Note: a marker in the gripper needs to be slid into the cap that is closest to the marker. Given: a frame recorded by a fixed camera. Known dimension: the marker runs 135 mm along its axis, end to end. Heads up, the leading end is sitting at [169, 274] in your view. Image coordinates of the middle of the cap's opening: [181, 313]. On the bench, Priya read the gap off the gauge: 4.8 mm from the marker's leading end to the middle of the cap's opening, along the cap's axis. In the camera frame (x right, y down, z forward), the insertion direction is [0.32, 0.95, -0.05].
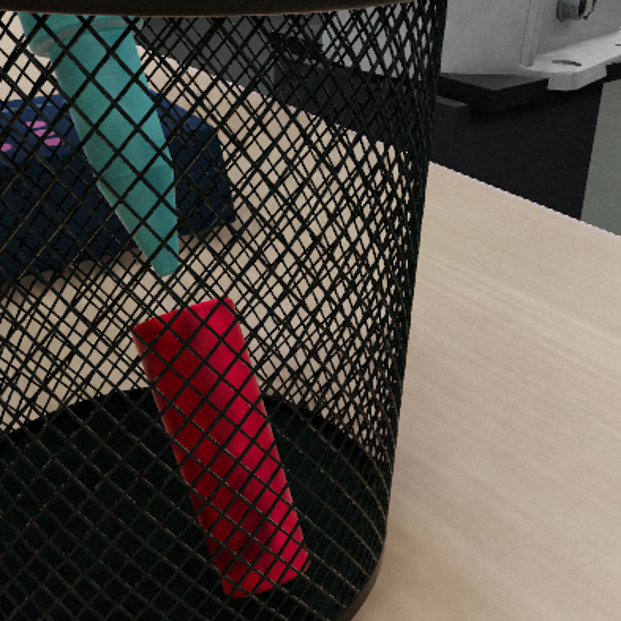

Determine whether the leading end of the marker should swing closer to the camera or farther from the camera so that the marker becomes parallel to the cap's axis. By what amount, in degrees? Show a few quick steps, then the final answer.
Leading end at [169, 274]
30 mm back along its center line: [100, 74]
If it were straight, that would be at [106, 82]
The difference has a component of 11.9 px closer to the camera
At about 2.52 px/mm, that's 11.9 / 2.52 = 4.7 mm
Its back end leans asin(4.7 / 30) = 9° that way, so its leading end points farther from the camera
=> Closer, 9°
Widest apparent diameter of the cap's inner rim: 90 px
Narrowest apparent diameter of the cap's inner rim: 8 px
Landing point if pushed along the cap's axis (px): [180, 306]
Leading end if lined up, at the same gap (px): [171, 284]
